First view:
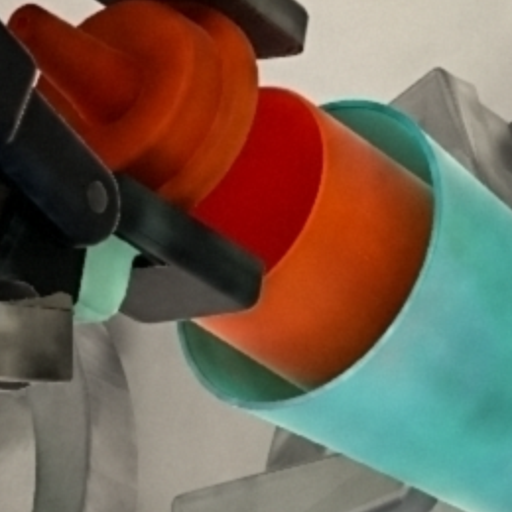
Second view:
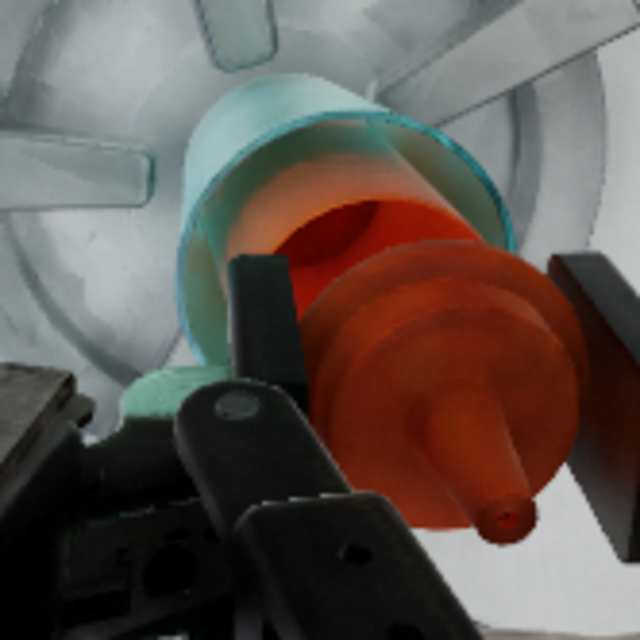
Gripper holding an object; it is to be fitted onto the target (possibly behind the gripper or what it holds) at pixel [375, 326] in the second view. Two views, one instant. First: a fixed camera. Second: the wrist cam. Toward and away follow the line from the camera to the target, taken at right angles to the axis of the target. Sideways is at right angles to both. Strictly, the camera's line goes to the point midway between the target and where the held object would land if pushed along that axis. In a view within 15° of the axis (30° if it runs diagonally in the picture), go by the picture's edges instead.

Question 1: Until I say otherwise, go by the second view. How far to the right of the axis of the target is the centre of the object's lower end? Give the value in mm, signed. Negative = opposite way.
2.4

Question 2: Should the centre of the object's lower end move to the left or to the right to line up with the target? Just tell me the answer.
Left

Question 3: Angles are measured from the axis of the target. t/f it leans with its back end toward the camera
false

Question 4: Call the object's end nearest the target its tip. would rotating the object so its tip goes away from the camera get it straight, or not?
yes

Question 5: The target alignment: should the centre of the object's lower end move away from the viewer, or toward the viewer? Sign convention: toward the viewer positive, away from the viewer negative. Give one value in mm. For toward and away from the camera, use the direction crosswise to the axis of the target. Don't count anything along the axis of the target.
2.0
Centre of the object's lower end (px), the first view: [153, 123]
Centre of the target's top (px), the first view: [228, 196]
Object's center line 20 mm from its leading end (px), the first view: [67, 56]
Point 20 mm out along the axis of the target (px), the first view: [135, 137]
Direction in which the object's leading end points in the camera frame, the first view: [0.53, 0.44, 0.72]
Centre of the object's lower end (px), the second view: [431, 380]
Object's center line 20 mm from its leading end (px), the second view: [479, 467]
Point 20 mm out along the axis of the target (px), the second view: [408, 384]
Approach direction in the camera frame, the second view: [-0.02, -0.30, 0.95]
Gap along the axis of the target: 17.7 mm
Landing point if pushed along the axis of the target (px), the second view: [399, 329]
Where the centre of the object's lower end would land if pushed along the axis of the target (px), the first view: [235, 175]

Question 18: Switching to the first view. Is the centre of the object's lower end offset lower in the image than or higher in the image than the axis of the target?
Higher

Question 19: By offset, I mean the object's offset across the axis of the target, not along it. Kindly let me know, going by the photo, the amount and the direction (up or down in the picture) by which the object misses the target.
Up, 3.0 mm
